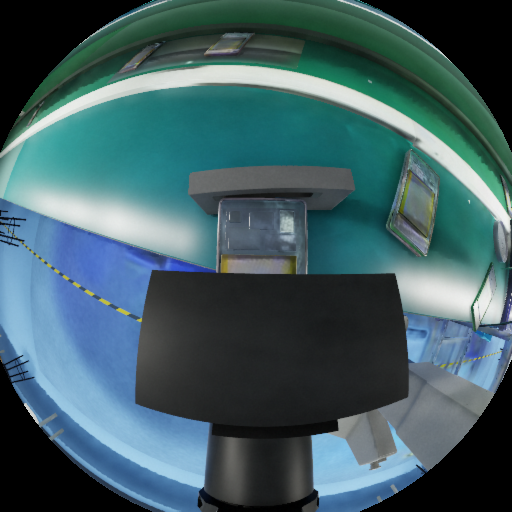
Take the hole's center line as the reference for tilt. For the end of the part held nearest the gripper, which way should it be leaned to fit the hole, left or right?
right

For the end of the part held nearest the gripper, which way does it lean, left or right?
left

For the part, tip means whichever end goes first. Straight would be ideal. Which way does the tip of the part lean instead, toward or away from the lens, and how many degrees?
Toward the lens, 1.8°

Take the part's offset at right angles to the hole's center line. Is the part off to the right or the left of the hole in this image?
The left
